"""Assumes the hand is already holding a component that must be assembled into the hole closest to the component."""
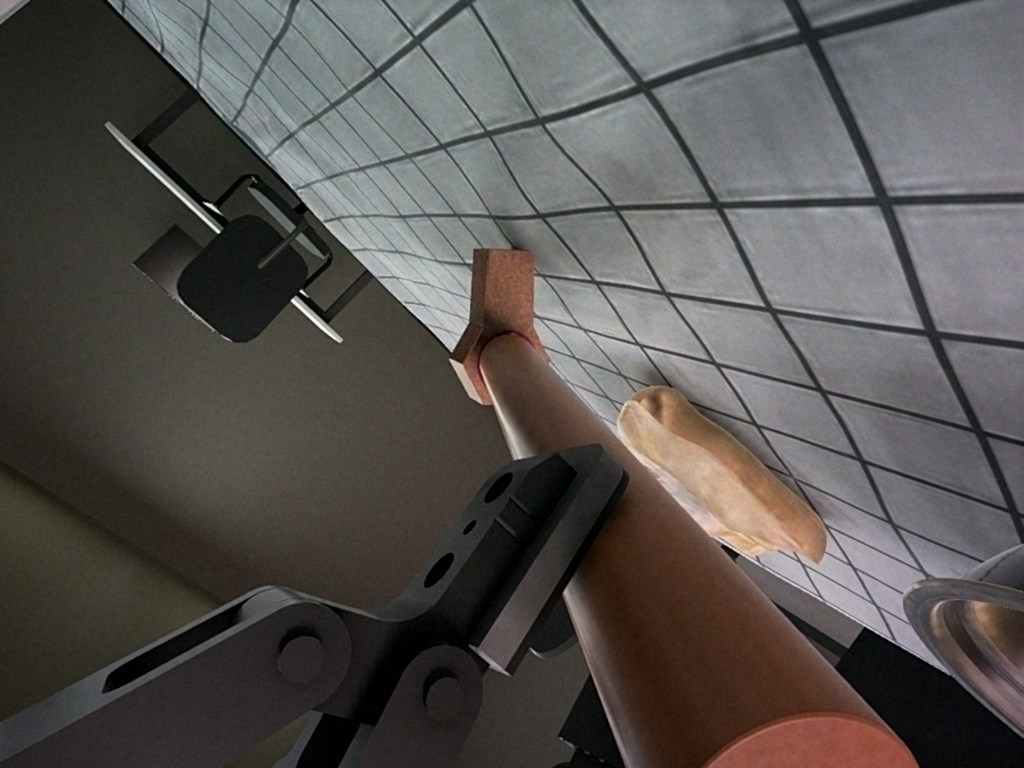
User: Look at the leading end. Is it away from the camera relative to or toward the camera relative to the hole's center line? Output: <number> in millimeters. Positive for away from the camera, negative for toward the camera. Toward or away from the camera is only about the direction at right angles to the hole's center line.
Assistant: -3.4
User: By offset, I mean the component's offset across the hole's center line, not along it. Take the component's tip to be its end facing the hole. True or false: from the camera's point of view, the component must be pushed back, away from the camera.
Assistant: True
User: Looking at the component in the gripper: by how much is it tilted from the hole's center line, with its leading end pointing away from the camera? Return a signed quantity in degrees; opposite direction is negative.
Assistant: 15.8
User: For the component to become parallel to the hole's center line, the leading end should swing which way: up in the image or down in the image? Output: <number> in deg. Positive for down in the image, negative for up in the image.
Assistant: 7.5
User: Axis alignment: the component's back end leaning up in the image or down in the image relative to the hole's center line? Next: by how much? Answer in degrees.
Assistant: down, 7.5 deg
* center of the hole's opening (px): (507, 363)
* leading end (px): (508, 362)
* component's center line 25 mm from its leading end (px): (515, 373)
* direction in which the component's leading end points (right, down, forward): [-0.12, -0.21, 0.97]
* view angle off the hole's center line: 25.7 deg
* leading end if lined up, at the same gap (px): (514, 365)
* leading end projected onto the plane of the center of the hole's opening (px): (501, 360)
